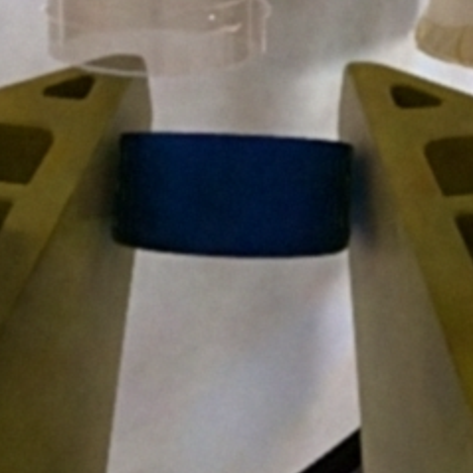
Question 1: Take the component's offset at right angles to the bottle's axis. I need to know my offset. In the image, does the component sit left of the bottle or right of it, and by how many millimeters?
Right of it, 9 mm
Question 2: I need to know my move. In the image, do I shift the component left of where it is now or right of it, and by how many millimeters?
Left of it, 9 mm
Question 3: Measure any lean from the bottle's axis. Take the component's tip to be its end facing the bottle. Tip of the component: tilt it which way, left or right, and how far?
2° to the left
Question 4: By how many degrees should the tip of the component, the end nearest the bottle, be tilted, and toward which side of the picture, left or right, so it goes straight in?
2° to the left
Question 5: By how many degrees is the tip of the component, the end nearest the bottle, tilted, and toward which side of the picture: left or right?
2° to the right
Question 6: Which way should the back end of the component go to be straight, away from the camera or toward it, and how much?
Away from the camera, 25 degrees.
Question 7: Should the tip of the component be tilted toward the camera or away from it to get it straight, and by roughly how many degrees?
Toward the camera, 25°
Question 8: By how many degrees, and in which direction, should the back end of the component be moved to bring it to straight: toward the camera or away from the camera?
25°, away from the camera
